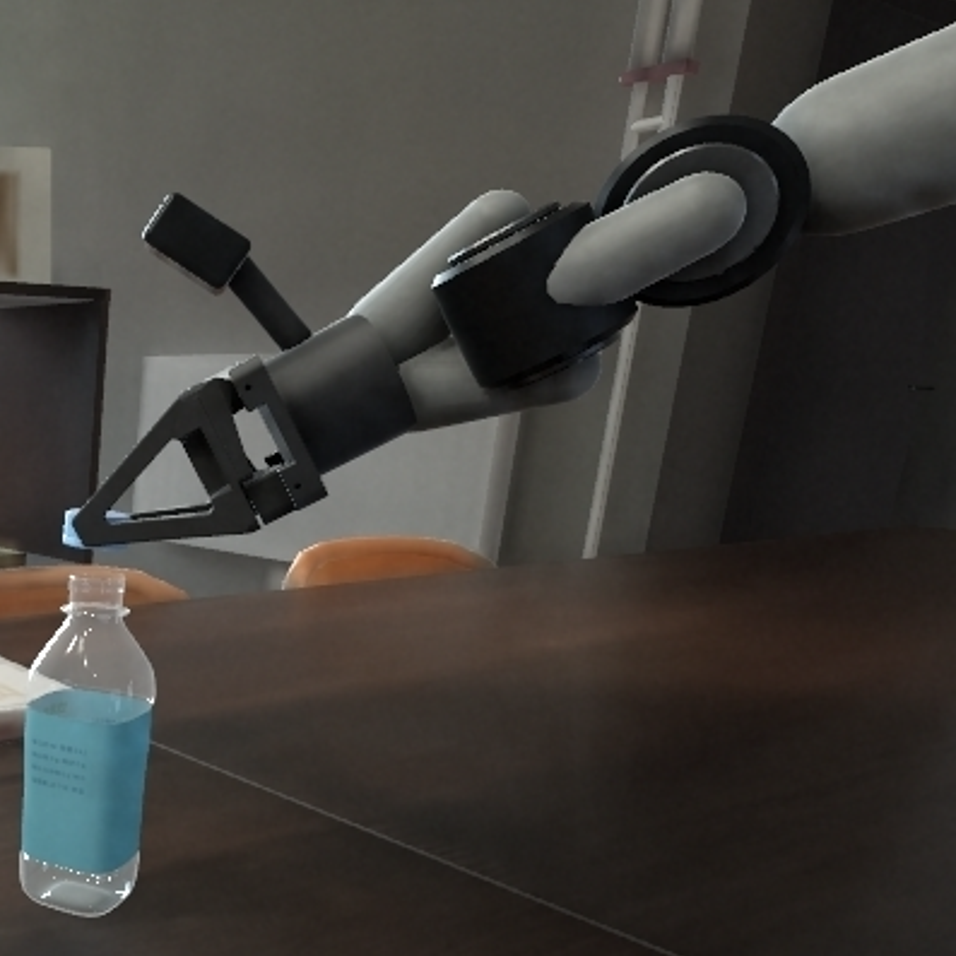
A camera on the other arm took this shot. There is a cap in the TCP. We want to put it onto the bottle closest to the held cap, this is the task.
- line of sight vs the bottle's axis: 81 degrees
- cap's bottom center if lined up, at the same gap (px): (99, 547)

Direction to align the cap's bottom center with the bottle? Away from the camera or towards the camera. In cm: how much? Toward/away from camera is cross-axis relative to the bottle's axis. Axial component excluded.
Can't tell exactly from this view: probably between 1.3 cm towards and 1.8 cm away. I'd look again from closer, or from another side.
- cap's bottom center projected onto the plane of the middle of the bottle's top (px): (93, 574)
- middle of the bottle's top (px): (97, 576)
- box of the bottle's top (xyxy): [68, 571, 126, 580]
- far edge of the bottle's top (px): (97, 571)
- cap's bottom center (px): (94, 545)
